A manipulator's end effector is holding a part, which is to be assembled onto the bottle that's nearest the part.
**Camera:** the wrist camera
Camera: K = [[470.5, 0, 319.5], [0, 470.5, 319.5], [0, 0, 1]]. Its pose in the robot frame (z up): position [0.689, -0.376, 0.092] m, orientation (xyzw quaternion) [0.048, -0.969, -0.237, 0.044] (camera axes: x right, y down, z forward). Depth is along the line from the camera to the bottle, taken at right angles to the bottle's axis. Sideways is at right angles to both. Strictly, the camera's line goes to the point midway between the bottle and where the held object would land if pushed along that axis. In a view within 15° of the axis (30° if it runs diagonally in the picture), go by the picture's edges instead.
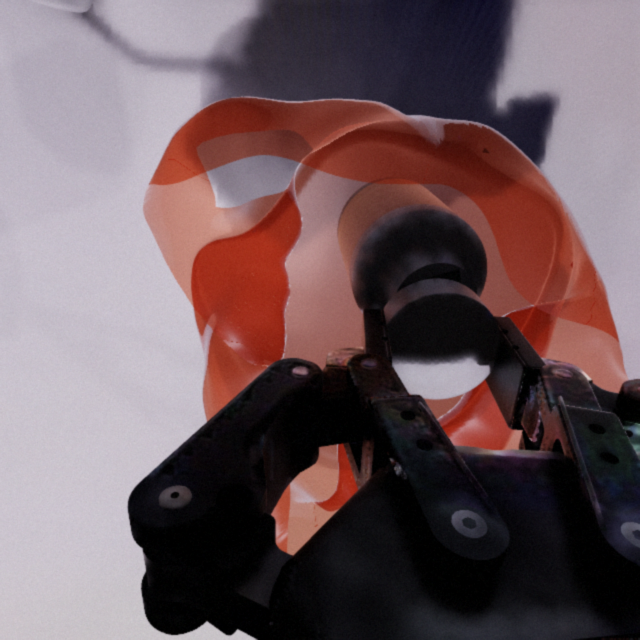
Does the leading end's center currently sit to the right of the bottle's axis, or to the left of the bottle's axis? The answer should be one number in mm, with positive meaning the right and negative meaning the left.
-6.1
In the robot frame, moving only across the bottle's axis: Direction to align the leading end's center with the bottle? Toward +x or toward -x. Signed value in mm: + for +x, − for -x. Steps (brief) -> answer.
Move to the right ≈ 6.1 mm, along [-0.77, -0.64, 0.00]
Move further from the camera ≈ -4.1 mm, along [-0.64, 0.77, 0.00]
x: 6.1 × -0.77 + -4.1 × -0.64 = -2.1 mm
Final answer: -2.1
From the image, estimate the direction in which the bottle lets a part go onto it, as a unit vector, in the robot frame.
[0.00, 0.00, -1.00]
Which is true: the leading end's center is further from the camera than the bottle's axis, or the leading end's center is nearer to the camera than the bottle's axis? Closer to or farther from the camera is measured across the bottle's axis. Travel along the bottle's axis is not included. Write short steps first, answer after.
Leading end at (432, 331), bottle at (435, 302)
Gap along the axis ≈ 9.1 mm
Pushed straight on, it lands at (425, 319)
Its miss has a component of 9.5 px further from the camera
Scale that way ≈ 2.33 px/mm
Offset = 9.5 / 2.33 = 4.1 mm
Final answer: Further
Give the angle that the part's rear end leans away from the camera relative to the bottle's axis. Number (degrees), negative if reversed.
-7
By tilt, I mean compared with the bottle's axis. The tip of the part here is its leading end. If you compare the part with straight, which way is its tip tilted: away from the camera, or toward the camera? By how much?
Away from the camera, 7 degrees
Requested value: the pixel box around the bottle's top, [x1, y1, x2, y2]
[394, 262, 477, 339]
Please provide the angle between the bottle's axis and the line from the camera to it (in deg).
31
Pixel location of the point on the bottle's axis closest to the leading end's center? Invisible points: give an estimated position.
(442, 313)
